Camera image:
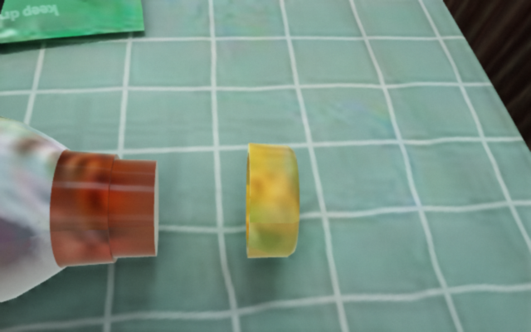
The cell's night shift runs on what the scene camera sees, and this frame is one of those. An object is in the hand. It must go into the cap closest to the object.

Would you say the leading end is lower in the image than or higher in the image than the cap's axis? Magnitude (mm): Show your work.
Leading end at [157, 207], cap at [248, 199]
Gap along the axis ≈ 33.1 mm
Pushed straight in, it lands at [248, 207]
Its miss has a component of 8.1 px down in the image
Scale that way ≈ 2.69 px/mm
Offset = 8.1 / 2.69 = 3.0 mm
Final answer: 3.0 mm lower
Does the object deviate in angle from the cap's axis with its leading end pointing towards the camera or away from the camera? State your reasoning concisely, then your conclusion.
Leading end at [157, 207]
30 mm back along its center line: [67, 209]
If it were straight, that would be at [72, 207]
The difference has a component of 5.5 px towards the camera
At about 1.18 px/mm, that's 5.5 / 1.18 = 4.7 mm
Its rear end leans asin(4.7 / 30) = 9° that way, so its leading end points away from the camera
Final answer: Away
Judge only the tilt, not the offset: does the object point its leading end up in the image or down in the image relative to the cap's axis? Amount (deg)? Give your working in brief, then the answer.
Leading end at [157, 207]
30 mm back along its center line: [67, 209]
If it were straight, that would be at [72, 207]
The difference has a component of 1.8 px down in the image
At about 2.86 px/mm, that's 1.8 / 2.86 = 0.6 mm
Its rear end leans asin(0.6 / 30) = 1° that way, so its leading end points up in the image
Final answer: 1 deg up
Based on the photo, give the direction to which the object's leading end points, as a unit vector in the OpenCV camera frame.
[0.97, 0.01, 0.25]
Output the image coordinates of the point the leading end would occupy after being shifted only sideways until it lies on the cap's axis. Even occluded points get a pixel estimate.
[158, 199]
